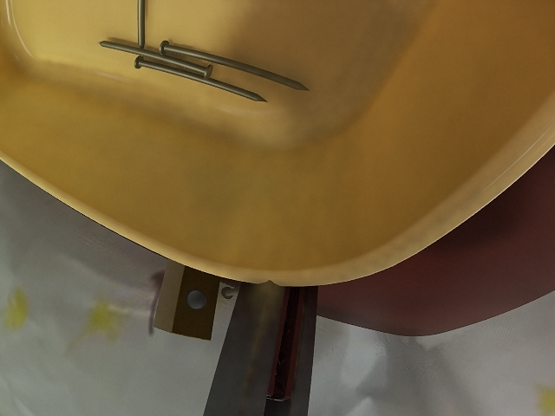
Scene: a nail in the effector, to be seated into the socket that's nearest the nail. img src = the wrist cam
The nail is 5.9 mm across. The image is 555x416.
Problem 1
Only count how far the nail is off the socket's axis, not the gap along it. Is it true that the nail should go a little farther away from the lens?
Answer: No
